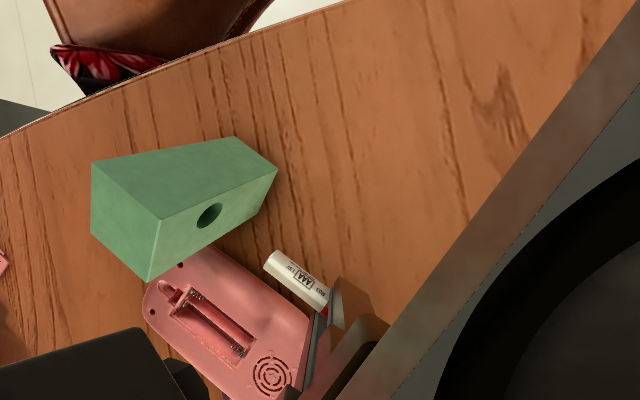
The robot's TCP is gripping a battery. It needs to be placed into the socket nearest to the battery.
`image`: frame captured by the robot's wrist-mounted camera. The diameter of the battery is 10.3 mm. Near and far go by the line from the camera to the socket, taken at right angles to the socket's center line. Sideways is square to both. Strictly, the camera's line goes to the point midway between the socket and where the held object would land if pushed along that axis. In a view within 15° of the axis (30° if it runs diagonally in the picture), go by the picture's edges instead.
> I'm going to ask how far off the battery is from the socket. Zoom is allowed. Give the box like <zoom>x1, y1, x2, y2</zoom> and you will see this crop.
<zoom>160, 170, 360, 370</zoom>
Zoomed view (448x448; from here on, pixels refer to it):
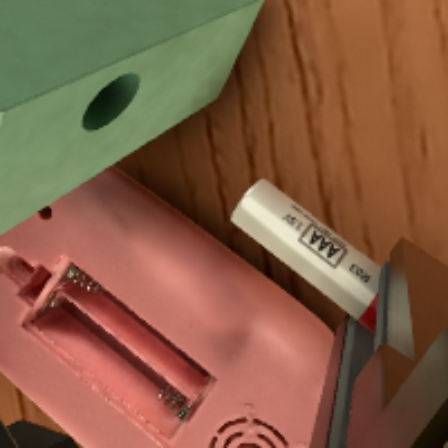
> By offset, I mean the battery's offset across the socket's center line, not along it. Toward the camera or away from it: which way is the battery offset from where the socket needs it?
Away
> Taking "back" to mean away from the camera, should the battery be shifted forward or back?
forward
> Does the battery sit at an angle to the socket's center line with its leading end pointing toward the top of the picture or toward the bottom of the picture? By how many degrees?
1 degree down
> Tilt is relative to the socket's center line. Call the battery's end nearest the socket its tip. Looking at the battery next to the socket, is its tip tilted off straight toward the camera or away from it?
Its tip is tilted off away from the camera.
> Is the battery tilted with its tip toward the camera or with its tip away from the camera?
It's tilted 3° with its tip away from the camera.
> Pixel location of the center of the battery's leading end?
(247, 198)
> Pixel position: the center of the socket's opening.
(112, 102)
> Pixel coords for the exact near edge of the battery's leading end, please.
(243, 195)
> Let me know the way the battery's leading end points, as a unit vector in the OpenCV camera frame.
[-0.81, -0.56, 0.18]
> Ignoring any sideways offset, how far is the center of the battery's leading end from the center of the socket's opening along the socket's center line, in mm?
33.8 mm
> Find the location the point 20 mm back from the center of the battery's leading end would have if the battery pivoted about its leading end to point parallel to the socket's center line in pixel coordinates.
(325, 262)
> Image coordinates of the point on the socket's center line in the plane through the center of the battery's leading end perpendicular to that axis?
(239, 205)
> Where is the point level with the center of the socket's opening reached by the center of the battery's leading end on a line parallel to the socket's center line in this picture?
(122, 97)
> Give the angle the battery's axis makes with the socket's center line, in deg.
3
